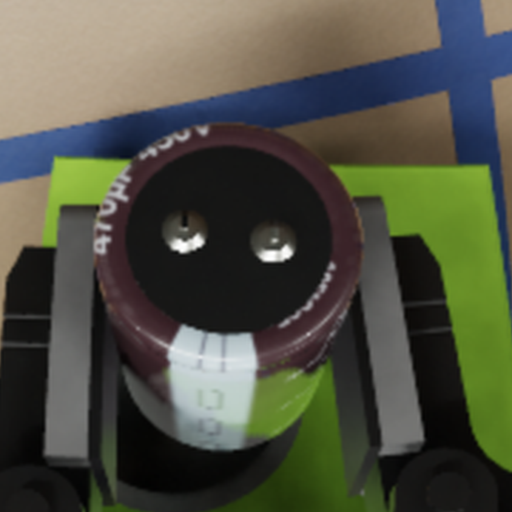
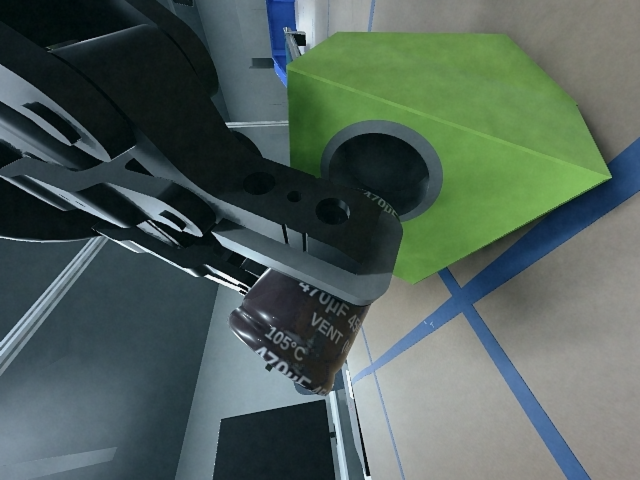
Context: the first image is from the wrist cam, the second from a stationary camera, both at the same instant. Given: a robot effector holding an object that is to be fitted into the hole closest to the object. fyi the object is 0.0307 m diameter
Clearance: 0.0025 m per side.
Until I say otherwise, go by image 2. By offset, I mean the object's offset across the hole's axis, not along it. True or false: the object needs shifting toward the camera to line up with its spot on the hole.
True
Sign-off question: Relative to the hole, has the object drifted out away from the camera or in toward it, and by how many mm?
Out away from the camera, 7.8 mm
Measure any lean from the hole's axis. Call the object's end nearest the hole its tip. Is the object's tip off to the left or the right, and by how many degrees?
The right, 7°
